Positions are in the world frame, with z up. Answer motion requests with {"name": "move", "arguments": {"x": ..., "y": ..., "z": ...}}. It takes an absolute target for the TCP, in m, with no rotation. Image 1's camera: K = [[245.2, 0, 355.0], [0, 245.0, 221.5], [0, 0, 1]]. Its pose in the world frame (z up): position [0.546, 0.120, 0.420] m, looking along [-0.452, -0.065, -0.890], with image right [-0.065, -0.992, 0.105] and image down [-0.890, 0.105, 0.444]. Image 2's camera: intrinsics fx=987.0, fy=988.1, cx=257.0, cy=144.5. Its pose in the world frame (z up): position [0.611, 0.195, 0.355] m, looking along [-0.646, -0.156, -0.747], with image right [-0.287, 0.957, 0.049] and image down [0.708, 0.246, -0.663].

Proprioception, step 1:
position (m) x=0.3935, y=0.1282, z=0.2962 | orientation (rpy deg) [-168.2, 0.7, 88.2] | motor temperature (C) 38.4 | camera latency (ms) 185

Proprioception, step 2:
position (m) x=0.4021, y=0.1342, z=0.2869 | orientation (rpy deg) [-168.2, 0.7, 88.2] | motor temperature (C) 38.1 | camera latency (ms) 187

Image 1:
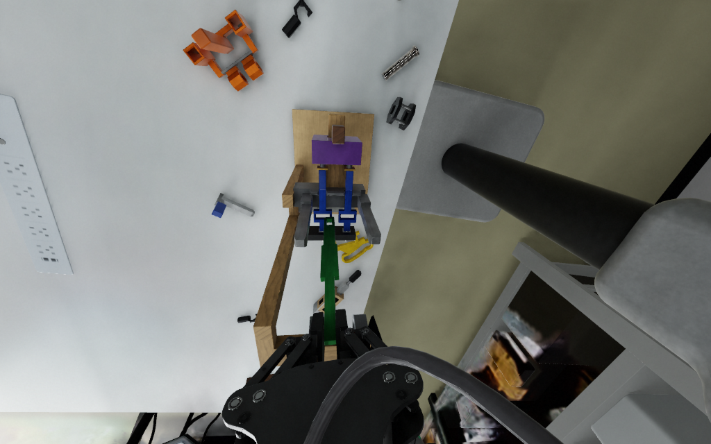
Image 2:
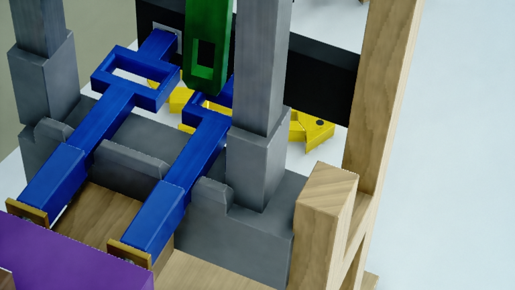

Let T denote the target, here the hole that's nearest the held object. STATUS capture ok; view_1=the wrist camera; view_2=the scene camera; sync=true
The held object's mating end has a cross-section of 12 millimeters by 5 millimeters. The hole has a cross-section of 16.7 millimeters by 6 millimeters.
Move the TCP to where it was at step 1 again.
{"name": "move", "arguments": {"x": 0.3935, "y": 0.1282, "z": 0.2962}}
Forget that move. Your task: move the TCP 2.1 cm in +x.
{"name": "move", "arguments": {"x": 0.4231, "y": 0.1342, "z": 0.2869}}
